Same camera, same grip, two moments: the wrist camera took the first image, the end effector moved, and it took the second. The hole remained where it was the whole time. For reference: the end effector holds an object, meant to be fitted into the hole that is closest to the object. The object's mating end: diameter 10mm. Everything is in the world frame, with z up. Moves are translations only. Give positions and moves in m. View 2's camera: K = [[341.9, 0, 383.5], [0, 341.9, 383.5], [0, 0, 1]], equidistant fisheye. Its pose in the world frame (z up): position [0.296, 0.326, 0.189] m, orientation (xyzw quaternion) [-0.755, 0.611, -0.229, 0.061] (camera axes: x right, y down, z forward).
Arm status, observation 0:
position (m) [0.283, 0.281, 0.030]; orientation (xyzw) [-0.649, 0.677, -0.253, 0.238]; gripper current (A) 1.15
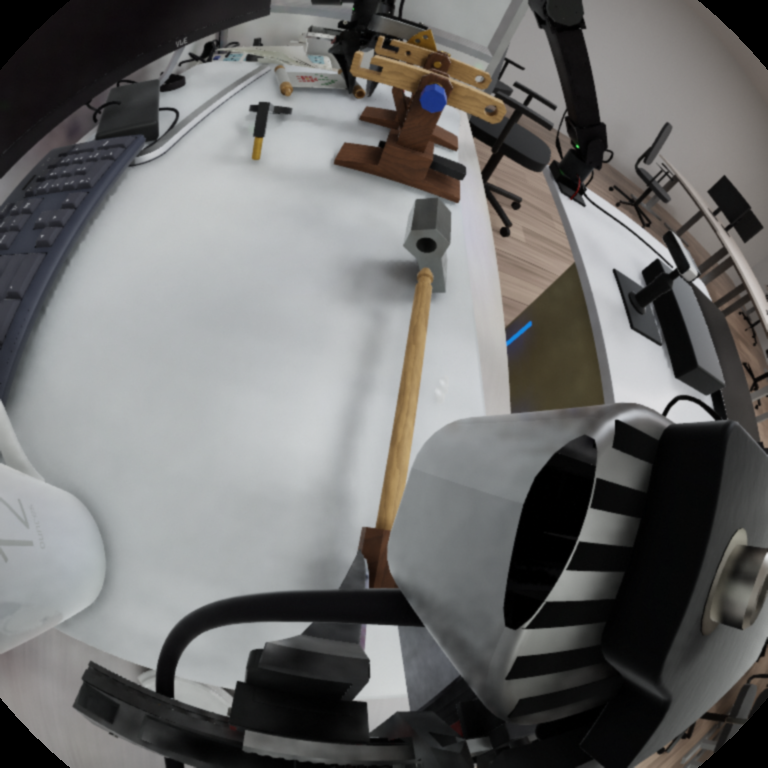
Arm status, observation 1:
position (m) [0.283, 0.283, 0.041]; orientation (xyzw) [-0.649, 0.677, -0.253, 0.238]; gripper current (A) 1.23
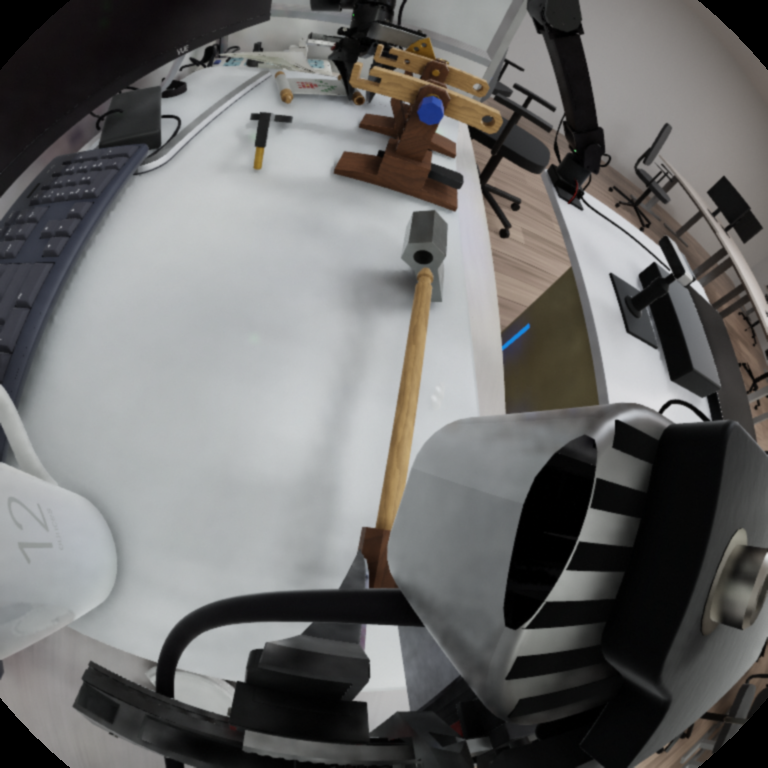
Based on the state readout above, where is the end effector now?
[0.283, 0.283, 0.041]
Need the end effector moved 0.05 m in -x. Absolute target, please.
[0.233, 0.283, 0.041]
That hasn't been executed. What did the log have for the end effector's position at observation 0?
[0.283, 0.281, 0.030]
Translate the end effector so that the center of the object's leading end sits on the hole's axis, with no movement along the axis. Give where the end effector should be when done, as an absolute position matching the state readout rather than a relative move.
[0.283, 0.286, 0.043]
